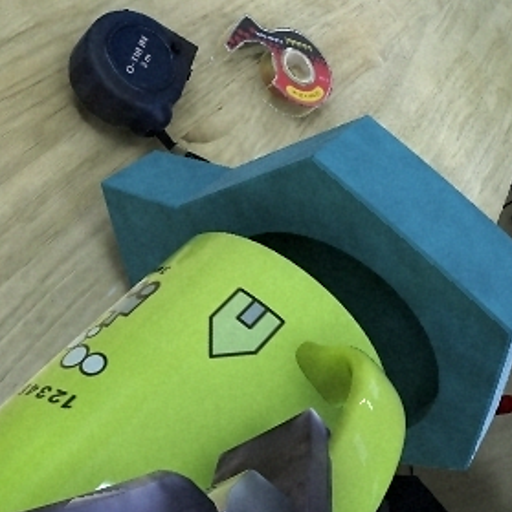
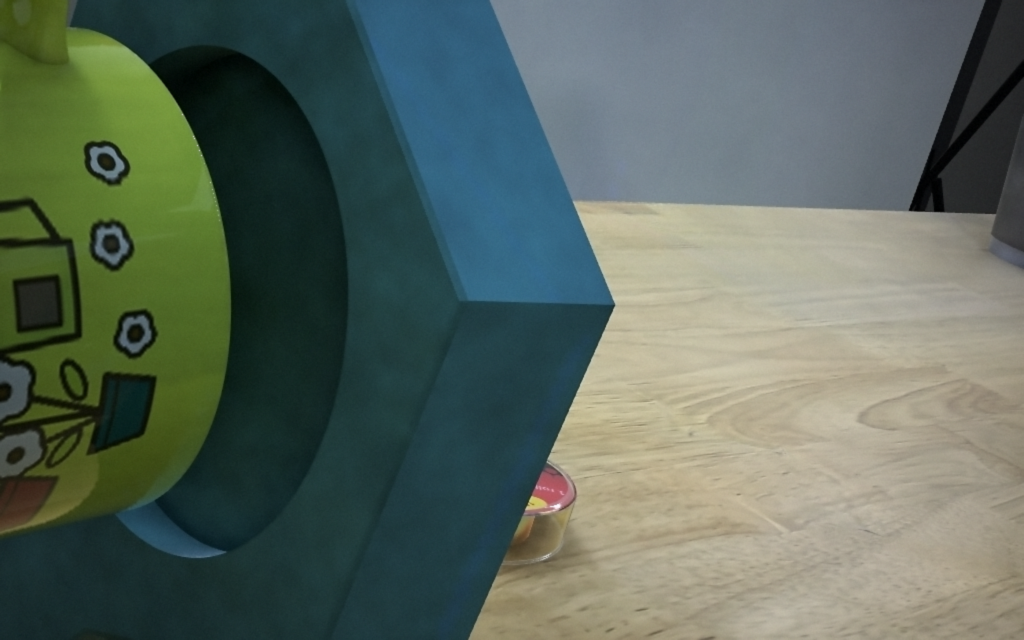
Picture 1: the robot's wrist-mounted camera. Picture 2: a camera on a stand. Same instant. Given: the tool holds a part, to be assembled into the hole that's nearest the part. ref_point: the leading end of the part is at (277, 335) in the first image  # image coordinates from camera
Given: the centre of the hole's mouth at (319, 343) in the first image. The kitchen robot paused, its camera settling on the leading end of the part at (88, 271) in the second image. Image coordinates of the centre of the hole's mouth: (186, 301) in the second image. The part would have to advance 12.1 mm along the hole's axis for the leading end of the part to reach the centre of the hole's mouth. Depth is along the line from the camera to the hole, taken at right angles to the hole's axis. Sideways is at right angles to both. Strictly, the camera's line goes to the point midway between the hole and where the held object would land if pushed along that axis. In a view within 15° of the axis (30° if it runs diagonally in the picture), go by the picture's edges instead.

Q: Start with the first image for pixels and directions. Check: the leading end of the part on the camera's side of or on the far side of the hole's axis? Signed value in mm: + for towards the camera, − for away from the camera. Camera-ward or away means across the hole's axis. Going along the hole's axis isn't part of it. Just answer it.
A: 5.1
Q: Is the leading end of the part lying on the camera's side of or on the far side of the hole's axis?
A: Camera's side
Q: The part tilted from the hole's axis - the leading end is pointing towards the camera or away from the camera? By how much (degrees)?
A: Towards, 7.6°
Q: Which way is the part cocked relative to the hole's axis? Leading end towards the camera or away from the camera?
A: Towards
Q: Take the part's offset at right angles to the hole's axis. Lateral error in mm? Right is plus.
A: -12.2 mm
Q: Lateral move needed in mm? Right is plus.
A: 12.2 mm
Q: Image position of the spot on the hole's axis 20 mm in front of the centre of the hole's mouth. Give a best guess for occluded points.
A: (286, 381)
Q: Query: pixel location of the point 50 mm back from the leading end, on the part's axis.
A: (172, 447)
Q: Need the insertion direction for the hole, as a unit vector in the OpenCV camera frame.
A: [0.59, -0.52, 0.63]
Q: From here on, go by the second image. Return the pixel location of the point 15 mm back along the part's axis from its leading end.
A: (12, 280)
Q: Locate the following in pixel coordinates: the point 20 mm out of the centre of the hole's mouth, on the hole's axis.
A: (86, 298)
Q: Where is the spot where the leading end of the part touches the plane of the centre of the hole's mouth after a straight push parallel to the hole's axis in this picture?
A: (147, 273)
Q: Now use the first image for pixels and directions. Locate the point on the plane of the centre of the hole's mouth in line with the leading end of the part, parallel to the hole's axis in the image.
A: (298, 313)
